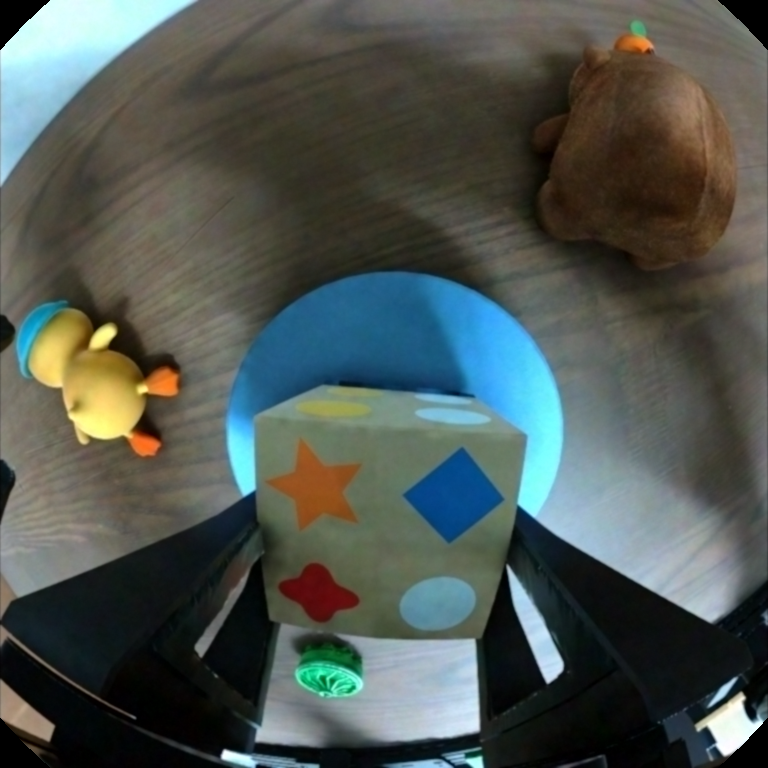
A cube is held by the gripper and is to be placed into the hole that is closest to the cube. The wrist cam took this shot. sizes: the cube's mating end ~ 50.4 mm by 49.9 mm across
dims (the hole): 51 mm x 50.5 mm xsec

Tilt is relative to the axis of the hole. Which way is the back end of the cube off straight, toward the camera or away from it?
Toward the camera, by 6°.
